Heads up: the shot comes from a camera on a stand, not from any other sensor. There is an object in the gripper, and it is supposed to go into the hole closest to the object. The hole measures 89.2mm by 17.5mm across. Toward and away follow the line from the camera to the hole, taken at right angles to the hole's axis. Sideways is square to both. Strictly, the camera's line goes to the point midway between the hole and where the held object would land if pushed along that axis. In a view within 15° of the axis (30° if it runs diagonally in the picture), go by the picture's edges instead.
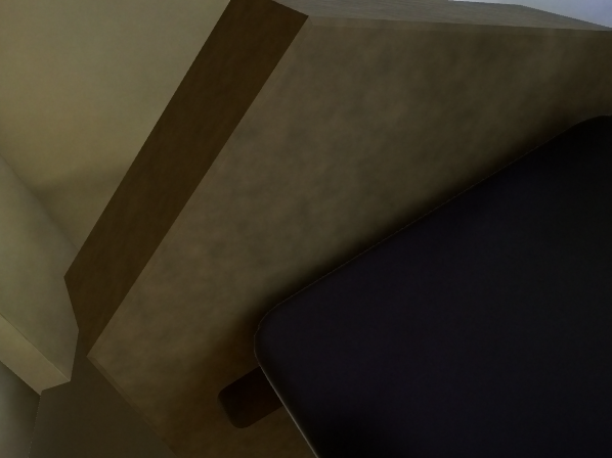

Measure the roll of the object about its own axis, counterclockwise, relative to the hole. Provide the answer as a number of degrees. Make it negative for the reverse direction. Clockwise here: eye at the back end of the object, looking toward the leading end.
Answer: 0
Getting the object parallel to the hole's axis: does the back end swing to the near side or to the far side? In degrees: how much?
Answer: near side, 1 deg
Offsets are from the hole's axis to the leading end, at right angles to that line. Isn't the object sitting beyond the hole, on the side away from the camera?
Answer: No
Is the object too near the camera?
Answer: Yes
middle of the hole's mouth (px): (394, 310)
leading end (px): (425, 231)
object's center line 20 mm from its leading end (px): (497, 287)
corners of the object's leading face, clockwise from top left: (251, 311), (588, 109), (585, 157), (270, 346)
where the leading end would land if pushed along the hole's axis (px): (416, 224)
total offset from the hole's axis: 22.0 mm
